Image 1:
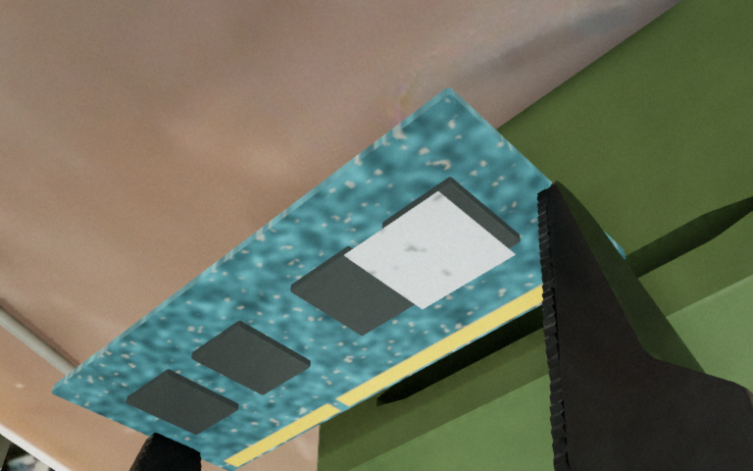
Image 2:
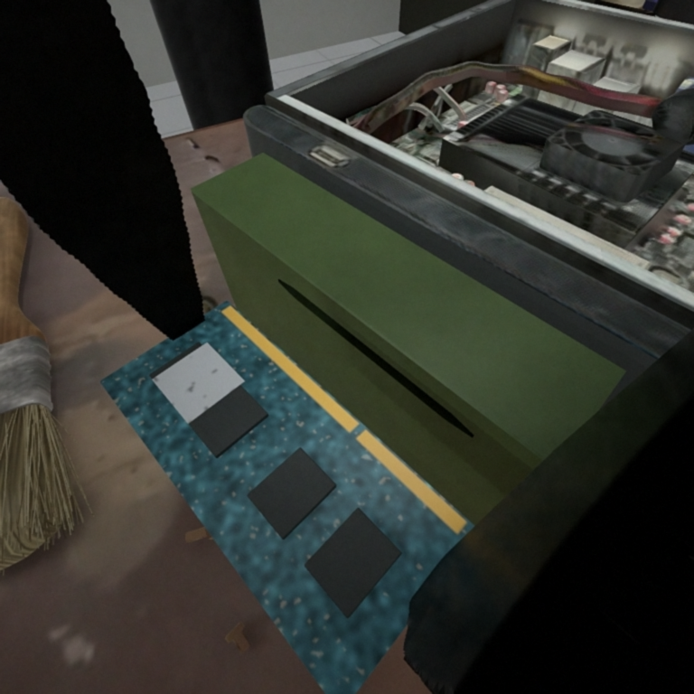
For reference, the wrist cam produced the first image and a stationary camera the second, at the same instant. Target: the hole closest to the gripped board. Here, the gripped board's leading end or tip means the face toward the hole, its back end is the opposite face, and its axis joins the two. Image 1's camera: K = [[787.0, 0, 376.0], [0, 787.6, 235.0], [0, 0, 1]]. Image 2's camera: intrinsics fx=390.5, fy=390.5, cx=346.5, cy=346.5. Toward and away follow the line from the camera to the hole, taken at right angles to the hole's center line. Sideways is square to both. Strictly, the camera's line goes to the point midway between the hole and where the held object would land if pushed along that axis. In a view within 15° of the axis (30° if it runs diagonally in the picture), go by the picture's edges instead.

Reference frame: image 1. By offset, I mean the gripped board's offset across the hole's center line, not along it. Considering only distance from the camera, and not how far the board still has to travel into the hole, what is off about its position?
It is too close to the camera
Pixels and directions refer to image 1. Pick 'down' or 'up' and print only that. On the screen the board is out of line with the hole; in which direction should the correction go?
up
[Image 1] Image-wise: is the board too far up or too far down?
Too far down
